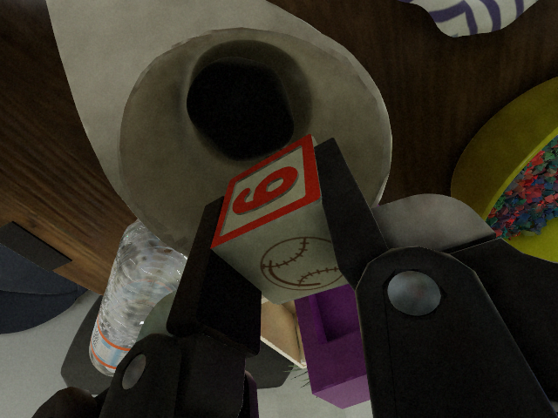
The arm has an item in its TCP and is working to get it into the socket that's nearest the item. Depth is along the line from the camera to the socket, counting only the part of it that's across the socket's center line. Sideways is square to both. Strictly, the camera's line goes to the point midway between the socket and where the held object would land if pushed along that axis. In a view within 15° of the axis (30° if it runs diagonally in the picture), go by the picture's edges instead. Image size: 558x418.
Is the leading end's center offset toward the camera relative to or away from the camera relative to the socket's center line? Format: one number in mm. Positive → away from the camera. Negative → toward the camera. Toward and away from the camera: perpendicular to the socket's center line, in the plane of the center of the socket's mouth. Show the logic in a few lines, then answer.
Leading end at (315, 251), socket at (344, 289)
Gap along the axis ≈ 39.9 mm
Pushed straight in, it lands at (357, 304)
Its miss has a component of 19.7 px toward the camera
Scale that way ≈ 2.21 px/mm
Offset = 19.7 / 2.21 = 8.9 mm
=> -8.9
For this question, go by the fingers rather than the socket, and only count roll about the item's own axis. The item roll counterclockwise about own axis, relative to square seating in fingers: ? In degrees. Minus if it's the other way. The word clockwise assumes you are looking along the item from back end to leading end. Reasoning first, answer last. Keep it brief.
Across its leading end, its midline runs from (276, 265) to (359, 234)
Square in the fingers, that would run from (276, 266) to (359, 233)
So it's rolled about 2° clockwise
=> -2
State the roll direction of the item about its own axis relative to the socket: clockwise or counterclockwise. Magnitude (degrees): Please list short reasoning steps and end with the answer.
Across its leading end, its midline runs from (276, 265) to (359, 234)
Matched to the socket, that would run from (276, 271) to (357, 228)
So it's rolled about 10° clockwise
=> clockwise, 10°
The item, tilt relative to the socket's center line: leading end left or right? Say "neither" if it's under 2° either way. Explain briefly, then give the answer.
Leading end at (315, 251)
20 mm back along its center line: (282, 211)
If it were straight, that would be at (282, 210)
The difference has a component of 1.1 px left
At about 3.64 px/mm, that's 1.1 / 3.64 = 0.3 mm
Its back end leans asin(0.3 / 20) = 1° that way, so its leading end points right
=> neither
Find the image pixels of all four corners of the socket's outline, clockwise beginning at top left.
(302, 275), (365, 244), (405, 310), (319, 345)
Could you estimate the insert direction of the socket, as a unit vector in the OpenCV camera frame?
[0.53, 0.65, 0.54]
